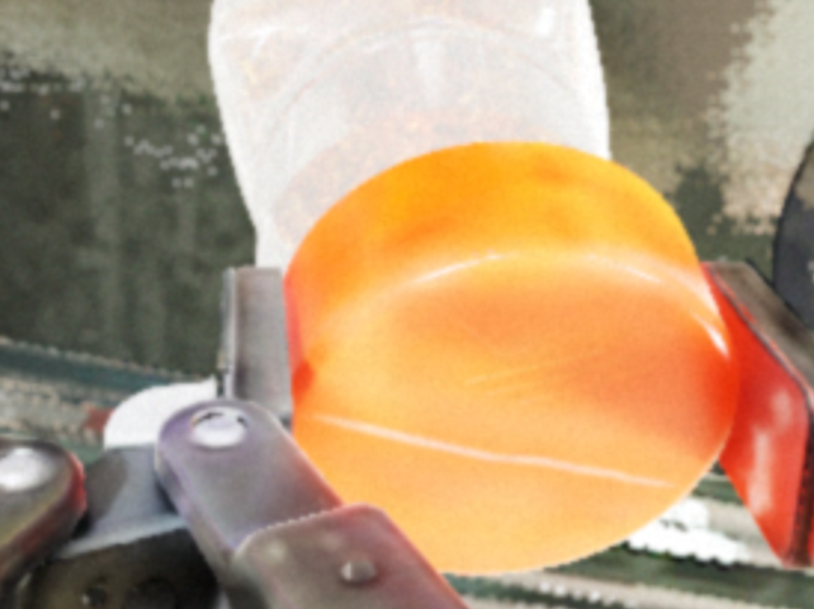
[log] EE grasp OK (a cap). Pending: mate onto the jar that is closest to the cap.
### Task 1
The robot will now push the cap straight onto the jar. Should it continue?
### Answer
Not yet. Tilt the cap's rear end 4° to the near side, pivoting on its leading end. Shift the cap 4.7 mm left and 3.1 mm to the near side. Then guide it straight on.
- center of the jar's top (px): (441, 270)
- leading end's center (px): (484, 310)
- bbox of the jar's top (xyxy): [257, 109, 627, 408]
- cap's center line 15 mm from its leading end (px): (503, 392)
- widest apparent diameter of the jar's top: 372 px
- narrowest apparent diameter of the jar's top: 297 px
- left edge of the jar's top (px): (259, 303)
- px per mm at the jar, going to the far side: 5.9
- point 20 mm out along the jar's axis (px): (458, 368)
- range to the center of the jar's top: 17.4 cm
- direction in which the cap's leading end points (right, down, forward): [-0.07, -0.58, 0.81]
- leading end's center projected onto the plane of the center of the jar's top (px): (478, 282)
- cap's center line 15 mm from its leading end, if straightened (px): (500, 387)
